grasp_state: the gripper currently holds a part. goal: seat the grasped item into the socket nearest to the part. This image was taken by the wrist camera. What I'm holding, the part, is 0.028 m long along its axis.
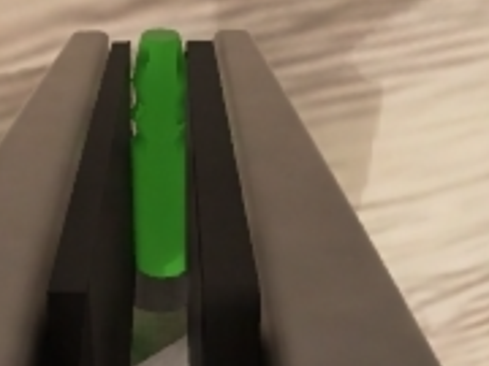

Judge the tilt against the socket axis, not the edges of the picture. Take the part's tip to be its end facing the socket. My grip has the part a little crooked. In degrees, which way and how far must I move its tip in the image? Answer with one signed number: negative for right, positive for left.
4°
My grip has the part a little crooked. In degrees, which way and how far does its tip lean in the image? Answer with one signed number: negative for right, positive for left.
-4°
